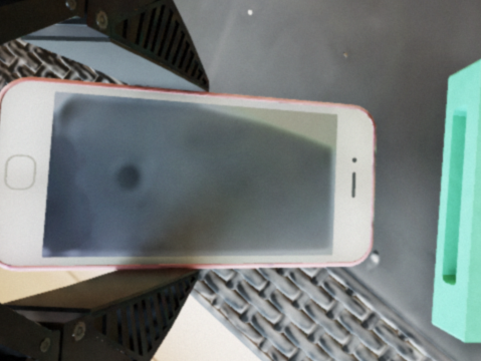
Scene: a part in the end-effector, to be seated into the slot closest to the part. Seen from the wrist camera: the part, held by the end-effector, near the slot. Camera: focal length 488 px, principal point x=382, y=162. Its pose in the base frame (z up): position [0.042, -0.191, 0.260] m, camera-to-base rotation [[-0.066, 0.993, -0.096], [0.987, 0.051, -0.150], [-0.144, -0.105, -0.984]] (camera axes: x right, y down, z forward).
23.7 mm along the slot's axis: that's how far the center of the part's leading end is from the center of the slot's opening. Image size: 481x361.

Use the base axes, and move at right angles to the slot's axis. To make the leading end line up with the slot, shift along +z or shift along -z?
+z

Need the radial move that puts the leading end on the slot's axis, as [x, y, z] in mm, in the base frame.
[1.4, 14.5, 28.9]

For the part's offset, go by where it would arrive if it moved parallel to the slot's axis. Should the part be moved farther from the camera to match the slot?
No

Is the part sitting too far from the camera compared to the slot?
Yes

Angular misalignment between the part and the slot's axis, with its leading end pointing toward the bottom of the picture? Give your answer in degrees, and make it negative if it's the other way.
-3.6

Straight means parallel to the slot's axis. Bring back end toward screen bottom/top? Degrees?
Toward screen top, 3.6°

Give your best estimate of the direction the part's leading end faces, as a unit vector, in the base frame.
[-0.04, 0.90, -0.44]

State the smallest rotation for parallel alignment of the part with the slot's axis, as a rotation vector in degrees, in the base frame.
[-1, -2, -3]

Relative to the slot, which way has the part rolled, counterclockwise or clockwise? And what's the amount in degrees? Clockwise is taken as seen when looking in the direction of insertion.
1.1 degrees clockwise
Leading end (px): x=372, y=185
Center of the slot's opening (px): x=454, y=193
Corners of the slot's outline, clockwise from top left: x=453, y=108, x=467, y=103, x=455, y=286, x=441, y=281
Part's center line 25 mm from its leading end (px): x=316, y=183
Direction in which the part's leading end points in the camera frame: [0.95, 0.05, 0.30]
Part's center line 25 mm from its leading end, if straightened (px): x=317, y=180
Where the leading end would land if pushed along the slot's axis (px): x=422, y=190
